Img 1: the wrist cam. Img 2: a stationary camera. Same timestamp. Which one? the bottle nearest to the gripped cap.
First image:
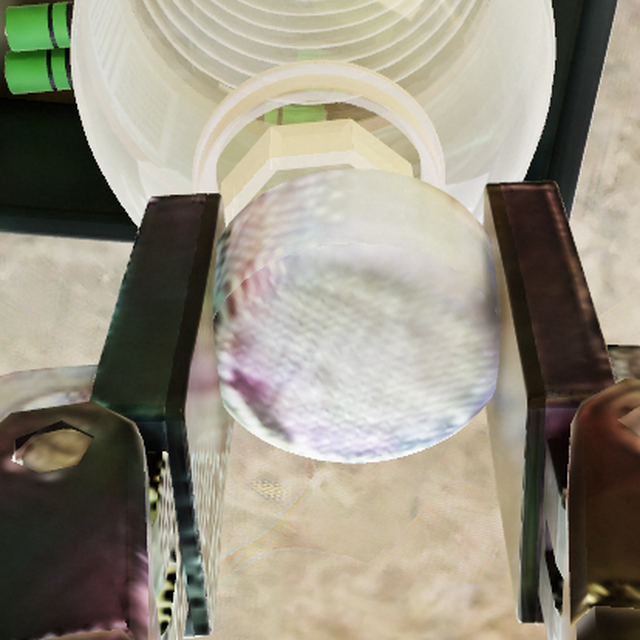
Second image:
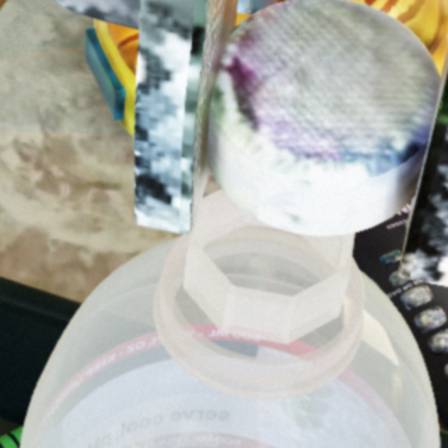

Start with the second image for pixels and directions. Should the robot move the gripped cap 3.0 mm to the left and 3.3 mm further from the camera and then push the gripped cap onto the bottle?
Not yet. That move goes the wrong way. Tilt the gripped cap's rear end 10 degrees further from the camera, pivoting on its leading end. Move the gripped cap 3.0 mm to the left and 3.3 mm nearer to the camera. Then slide it straight on.
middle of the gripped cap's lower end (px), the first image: [353, 286]
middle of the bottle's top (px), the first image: [321, 243]
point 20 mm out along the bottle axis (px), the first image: [325, 350]
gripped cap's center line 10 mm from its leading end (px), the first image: [355, 361]
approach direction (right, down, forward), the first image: [-0.04, -0.49, 0.87]
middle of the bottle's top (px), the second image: [272, 238]
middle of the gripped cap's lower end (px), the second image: [317, 139]
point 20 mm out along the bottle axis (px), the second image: [294, 120]
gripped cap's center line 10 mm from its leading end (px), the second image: [325, 85]
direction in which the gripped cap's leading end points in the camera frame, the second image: [-0.03, 0.47, 0.88]
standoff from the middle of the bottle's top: 14.7 mm
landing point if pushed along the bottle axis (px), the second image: [299, 223]
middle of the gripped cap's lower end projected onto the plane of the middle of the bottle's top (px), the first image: [348, 212]
